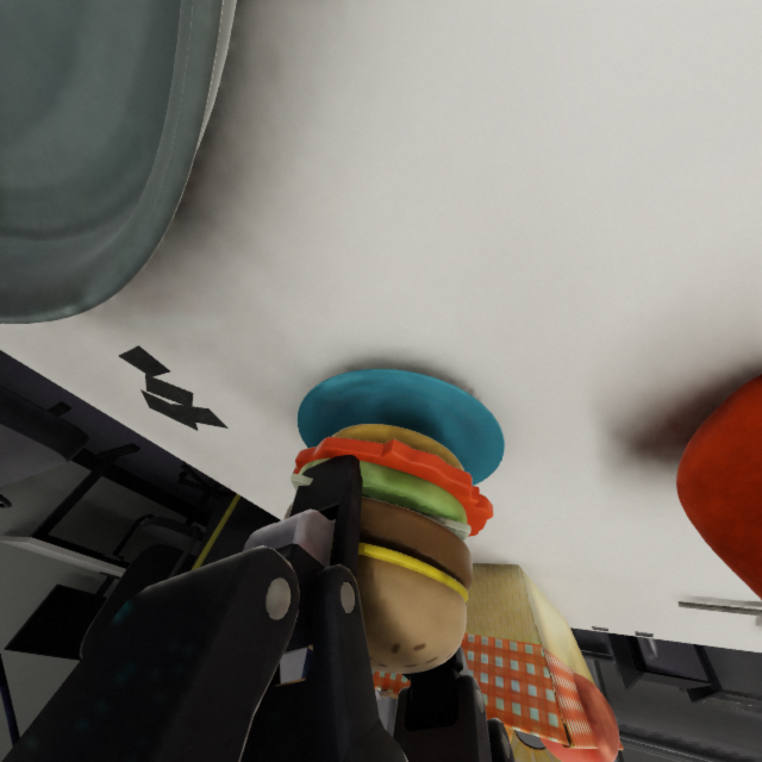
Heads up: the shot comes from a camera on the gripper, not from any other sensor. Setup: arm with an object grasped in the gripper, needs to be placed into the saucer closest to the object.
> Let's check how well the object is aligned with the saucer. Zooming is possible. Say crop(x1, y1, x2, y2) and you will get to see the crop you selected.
crop(200, 240, 600, 640)
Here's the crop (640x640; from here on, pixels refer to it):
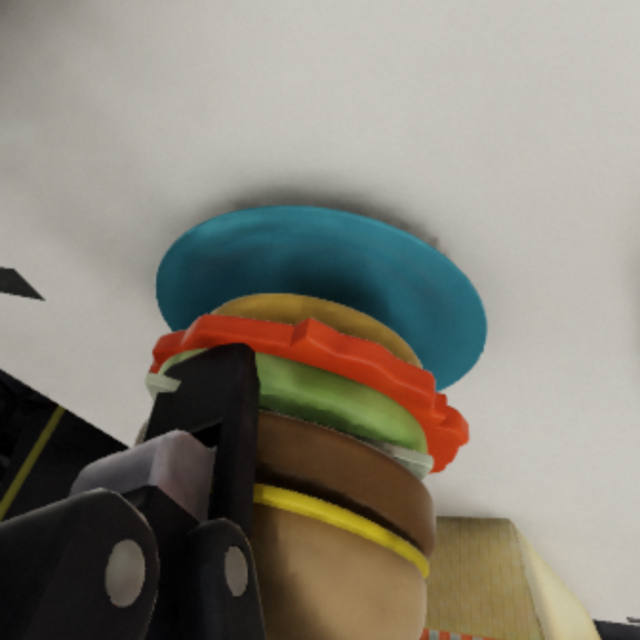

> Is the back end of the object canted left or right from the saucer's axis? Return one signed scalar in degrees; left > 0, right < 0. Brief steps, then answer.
Leading end at [309, 355]
50 mm back along its center line: [264, 573]
If it were straight, that would be at [271, 574]
The difference has a component of 7.0 px left
At about 4.95 px/mm, that's 7.0 / 4.95 = 1.4 mm
Its back end leans asin(1.4 / 50) = 2° that way, so its leading end points right
Answer: 2

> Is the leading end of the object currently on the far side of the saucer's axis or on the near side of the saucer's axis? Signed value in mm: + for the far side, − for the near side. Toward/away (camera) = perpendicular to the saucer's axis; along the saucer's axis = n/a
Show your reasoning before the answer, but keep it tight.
Leading end at [309, 355], saucer at [313, 331]
Gap along the axis ≈ 10.9 mm
Pushed straight in, it lands at [315, 322]
Its miss has a component of 9.5 px to the near side
Scale that way ≈ 1.85 px/mm
Offset = 9.5 / 1.85 = 5.1 mm
Answer: -5.1
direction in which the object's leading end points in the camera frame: [0.21, -0.70, 0.69]
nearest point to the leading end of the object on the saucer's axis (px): [308, 364]
